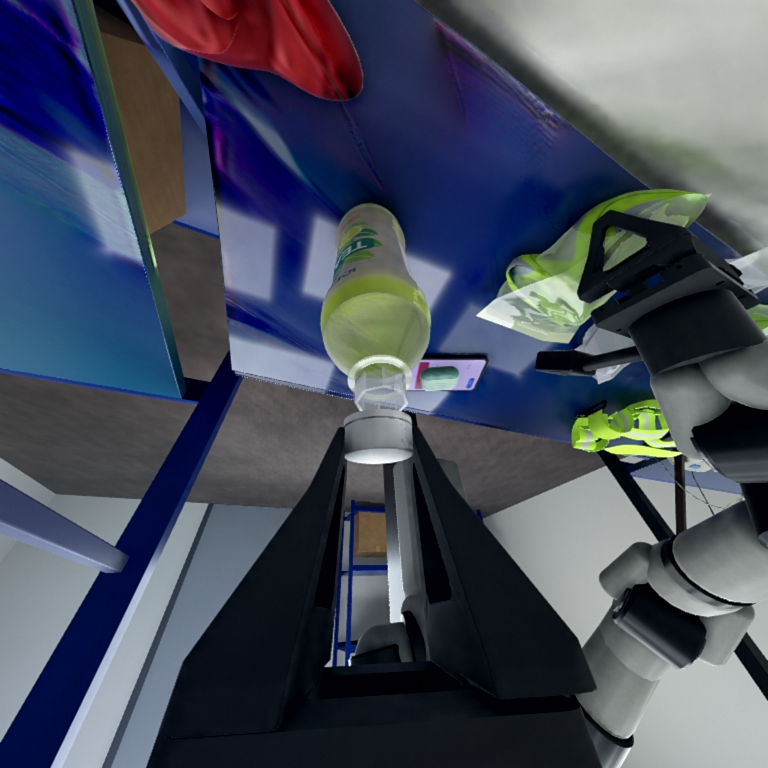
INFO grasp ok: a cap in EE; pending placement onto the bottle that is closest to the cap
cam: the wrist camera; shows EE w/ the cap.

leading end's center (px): (377, 422)
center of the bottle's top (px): (381, 403)
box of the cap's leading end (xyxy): [344, 408, 411, 432]
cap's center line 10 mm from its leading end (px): (378, 443)
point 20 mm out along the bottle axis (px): (383, 442)
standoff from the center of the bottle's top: 5.6 mm
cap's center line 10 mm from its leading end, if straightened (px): (378, 441)
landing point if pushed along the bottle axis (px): (377, 412)
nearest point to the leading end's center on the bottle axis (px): (382, 413)
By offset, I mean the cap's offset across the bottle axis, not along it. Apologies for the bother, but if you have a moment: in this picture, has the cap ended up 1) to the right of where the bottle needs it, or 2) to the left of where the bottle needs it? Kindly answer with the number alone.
2
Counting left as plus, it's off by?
2.1 mm
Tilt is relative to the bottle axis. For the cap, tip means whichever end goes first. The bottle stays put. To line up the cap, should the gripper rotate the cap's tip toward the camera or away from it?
Rotate the tip 13.7° away from the camera.
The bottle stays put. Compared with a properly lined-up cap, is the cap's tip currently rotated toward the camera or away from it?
The tip is rotated 13.7° toward the camera.
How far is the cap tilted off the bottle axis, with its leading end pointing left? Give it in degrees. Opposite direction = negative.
-0.5
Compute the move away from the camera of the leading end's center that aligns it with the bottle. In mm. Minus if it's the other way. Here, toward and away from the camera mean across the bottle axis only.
-6.9
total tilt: 13.7°
